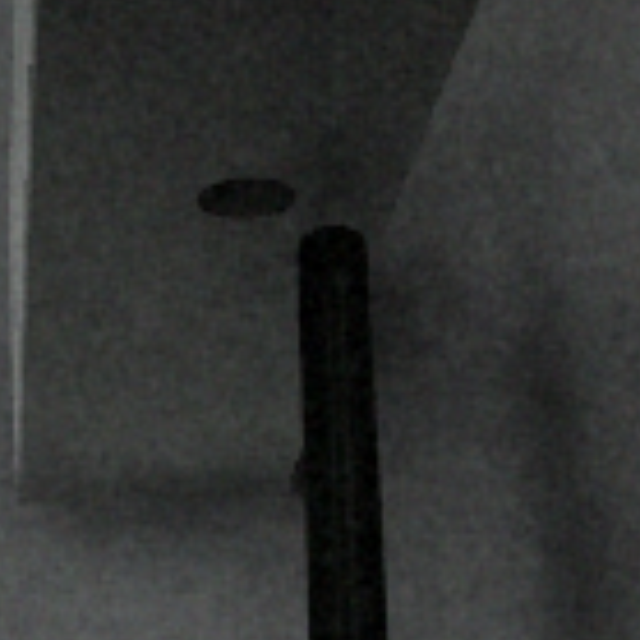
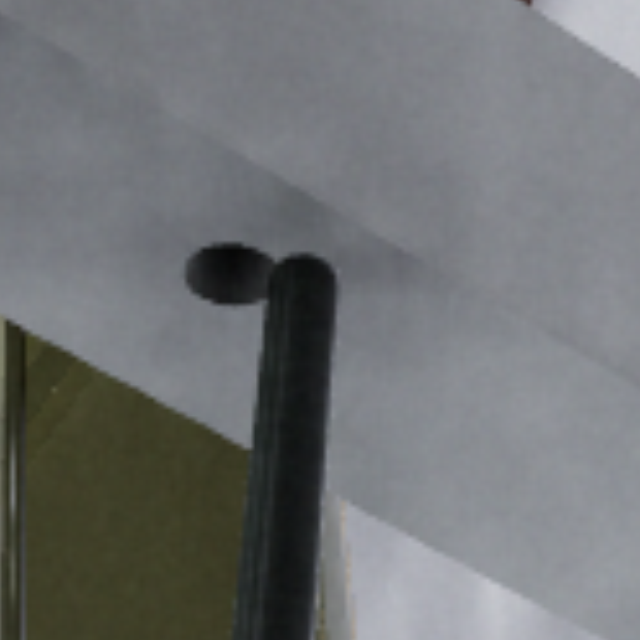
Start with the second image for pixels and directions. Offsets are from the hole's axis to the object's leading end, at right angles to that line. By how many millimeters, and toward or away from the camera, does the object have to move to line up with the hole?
2.9 mm away from the camera.

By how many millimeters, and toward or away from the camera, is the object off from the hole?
2.9 mm toward the camera.

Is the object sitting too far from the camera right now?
No

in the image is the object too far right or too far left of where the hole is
too far right

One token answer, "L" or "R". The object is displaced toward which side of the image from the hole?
R

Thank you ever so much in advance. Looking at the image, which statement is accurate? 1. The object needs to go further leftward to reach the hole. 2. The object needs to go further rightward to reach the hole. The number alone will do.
1
